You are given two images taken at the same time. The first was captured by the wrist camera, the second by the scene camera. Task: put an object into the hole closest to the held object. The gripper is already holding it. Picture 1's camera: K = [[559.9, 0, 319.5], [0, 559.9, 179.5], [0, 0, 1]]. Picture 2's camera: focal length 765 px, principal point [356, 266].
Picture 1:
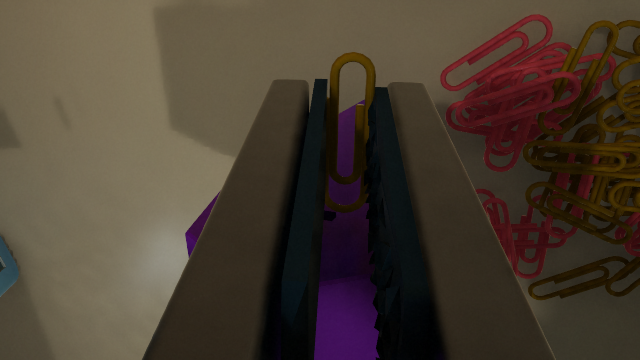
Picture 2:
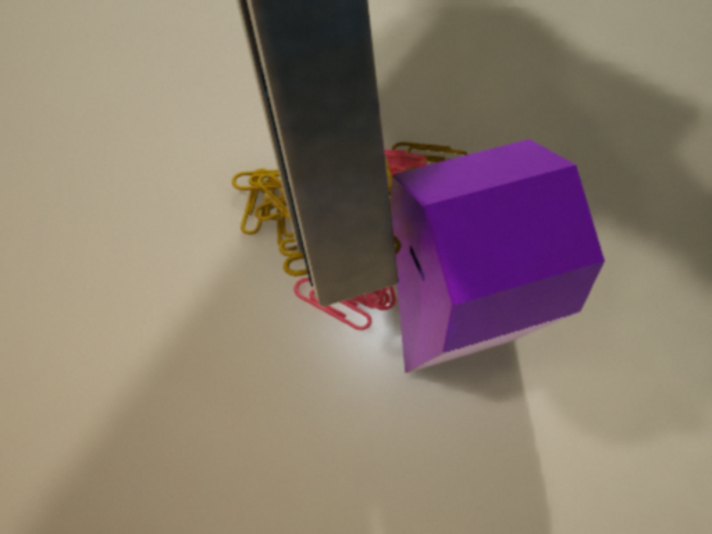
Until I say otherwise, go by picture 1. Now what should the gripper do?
Twist the object 11° clockwise, as seen from its tail end. Shift the object 6.2 mm to the left and 2.8 mm away from the viewer. Then push it straight in.
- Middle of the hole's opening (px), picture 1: [309, 212]
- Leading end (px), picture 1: [343, 212]
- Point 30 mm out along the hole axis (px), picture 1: [307, 54]
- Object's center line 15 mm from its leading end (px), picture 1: [346, 137]
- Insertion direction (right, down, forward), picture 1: [0.00, 0.86, 0.50]
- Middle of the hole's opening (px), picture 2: [417, 263]
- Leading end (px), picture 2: [400, 241]
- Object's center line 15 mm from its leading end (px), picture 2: [341, 256]
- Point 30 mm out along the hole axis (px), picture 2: [298, 296]
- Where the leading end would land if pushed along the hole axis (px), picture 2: [407, 239]
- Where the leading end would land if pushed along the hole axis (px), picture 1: [343, 221]

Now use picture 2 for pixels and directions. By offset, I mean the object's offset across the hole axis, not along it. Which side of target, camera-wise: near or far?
Far.

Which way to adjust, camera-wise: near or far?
Near.
